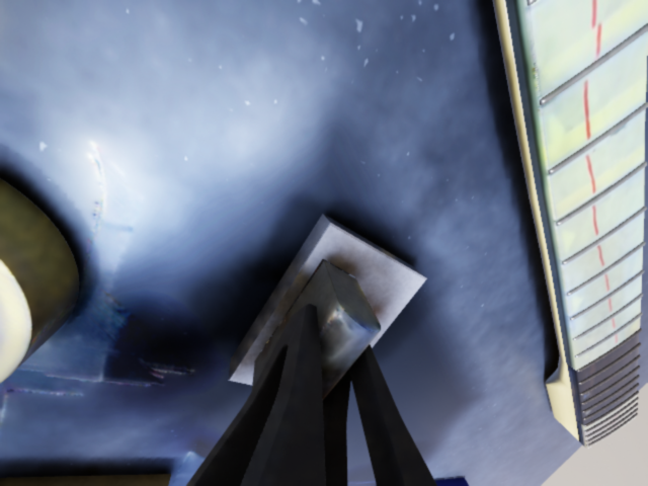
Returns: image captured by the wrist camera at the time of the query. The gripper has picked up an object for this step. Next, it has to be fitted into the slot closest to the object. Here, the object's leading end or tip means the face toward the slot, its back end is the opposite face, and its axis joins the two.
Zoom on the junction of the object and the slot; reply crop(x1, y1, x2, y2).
crop(190, 220, 400, 430)
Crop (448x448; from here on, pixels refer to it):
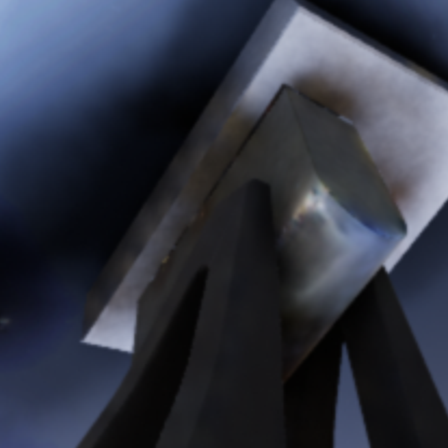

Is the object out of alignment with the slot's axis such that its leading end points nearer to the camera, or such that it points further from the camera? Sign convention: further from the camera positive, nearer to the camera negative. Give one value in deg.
0

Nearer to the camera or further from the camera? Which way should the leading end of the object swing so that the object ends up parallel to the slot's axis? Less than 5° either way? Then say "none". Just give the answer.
none

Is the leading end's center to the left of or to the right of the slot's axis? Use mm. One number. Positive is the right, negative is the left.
0.0

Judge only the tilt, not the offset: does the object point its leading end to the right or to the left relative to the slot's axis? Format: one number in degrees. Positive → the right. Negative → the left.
4

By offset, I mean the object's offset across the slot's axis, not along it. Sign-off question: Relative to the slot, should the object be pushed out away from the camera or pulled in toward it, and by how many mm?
Out away from the camera, 2.4 mm

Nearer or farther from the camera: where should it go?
farther

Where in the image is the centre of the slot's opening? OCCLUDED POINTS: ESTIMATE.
[244, 215]

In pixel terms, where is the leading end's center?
[244, 216]

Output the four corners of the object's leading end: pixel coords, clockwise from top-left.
[284, 87], [362, 126], [212, 322], [136, 300]

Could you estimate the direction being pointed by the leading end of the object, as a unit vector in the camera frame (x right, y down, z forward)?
[-0.17, -0.41, 0.90]

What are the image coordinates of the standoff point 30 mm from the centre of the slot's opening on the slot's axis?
[272, 328]

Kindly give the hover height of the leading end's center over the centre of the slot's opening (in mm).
3.2

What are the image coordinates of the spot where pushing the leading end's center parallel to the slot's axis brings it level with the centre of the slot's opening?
[242, 207]
